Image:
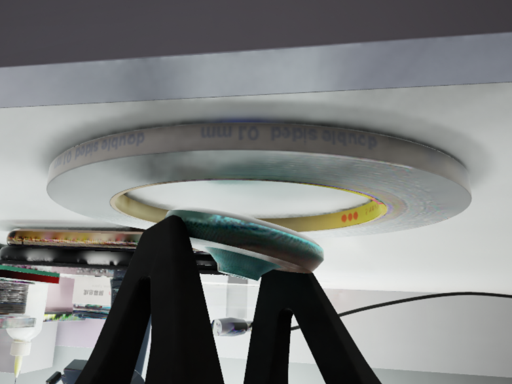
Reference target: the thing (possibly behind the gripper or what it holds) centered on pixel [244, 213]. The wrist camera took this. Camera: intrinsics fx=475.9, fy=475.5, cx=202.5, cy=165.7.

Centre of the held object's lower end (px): (245, 225)
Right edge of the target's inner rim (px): (377, 216)
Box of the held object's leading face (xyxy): [172, 203, 321, 245]
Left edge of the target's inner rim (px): (118, 209)
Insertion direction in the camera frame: [0.05, -0.96, 0.28]
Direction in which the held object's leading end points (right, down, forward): [0.25, -0.94, 0.23]
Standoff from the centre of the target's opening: 6.3 mm
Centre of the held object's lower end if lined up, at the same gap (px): (244, 233)

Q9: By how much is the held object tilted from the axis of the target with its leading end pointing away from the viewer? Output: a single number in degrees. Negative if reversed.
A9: -1

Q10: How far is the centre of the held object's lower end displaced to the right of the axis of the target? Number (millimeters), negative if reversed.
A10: 0.3

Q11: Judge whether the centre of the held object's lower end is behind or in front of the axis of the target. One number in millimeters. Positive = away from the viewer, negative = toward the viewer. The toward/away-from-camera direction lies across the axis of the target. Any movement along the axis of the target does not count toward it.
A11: -14.9

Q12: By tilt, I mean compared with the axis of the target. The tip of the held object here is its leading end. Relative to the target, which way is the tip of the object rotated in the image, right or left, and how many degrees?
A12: Right, 12 degrees

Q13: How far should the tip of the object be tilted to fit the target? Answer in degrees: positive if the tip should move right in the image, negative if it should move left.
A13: -12°
